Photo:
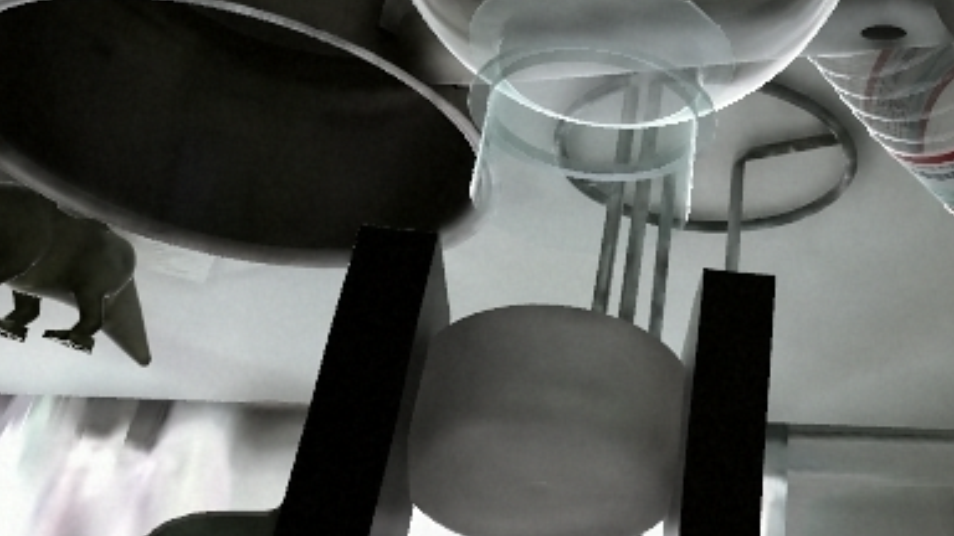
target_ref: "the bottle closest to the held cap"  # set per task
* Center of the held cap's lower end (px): [555, 389]
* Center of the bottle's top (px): [593, 122]
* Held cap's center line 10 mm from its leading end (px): [541, 478]
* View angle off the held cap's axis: 55.9 degrees
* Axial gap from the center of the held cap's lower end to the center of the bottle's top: 32.1 mm
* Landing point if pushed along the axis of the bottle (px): [594, 122]
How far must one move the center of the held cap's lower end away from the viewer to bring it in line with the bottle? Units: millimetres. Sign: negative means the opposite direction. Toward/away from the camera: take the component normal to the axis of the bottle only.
0.0
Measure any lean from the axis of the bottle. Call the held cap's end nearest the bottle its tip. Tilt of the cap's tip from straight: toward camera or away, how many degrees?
Away, 14.9°
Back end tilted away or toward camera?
toward
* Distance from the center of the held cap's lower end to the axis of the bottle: 0.1 mm
